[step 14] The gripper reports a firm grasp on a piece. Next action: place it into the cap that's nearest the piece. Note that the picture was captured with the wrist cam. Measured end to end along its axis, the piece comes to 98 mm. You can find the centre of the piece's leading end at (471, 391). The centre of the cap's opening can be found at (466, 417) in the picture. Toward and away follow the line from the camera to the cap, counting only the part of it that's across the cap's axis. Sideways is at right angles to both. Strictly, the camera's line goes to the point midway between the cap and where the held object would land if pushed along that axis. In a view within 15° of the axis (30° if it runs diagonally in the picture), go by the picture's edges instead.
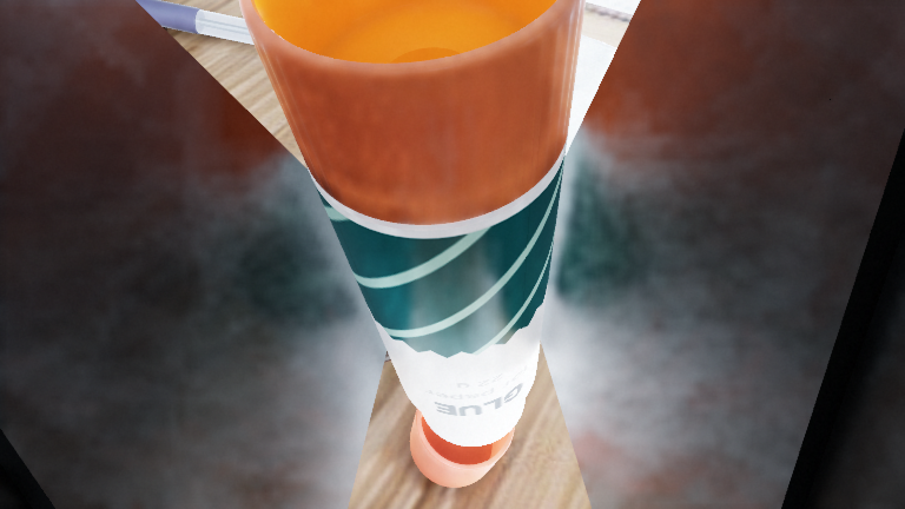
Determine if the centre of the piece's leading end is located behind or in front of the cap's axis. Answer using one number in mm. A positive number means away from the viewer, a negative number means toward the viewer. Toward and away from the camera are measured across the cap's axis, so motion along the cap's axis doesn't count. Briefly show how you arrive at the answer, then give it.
Bottom at (471, 391), cap at (466, 417)
Gap along the axis ≈ 28.9 mm
Pushed straight in, it lands at (452, 429)
Its miss has a component of 16.6 px toward the viewer
Scale that way ≈ 3.7 px/mm
Offset = 16.6 / 3.7 = 4.5 mm
So: -4.5
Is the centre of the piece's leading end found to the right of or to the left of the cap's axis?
Left
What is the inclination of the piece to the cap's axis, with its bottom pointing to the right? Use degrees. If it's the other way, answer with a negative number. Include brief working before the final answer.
Bottom at (471, 391)
50 mm back along its center line: (455, 277)
If it were straight, that would be at (530, 276)
The difference has a component of 64.8 px to the left
At about 6.86 px/mm, that's 64.8 / 6.86 = 9.4 mm
Its rear end leans asin(9.4 / 50) = 11° that way, so its bottom points to the right
So: 11
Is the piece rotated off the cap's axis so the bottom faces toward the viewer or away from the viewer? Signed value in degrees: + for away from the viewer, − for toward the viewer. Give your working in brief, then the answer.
Bottom at (471, 391)
50 mm back along its center line: (455, 277)
If it were straight, that would be at (530, 276)
The difference has a component of 31.2 px toward the viewer
At about 5.75 px/mm, that's 31.2 / 5.75 = 5.4 mm
Its rear end leans asin(5.4 / 50) = 6° that way, so its bottom points away from the viewer
So: 6
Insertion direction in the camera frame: [-0.14, 0.54, 0.83]
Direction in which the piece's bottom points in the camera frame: [0.08, 0.54, 0.84]
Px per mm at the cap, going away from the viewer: 3.6
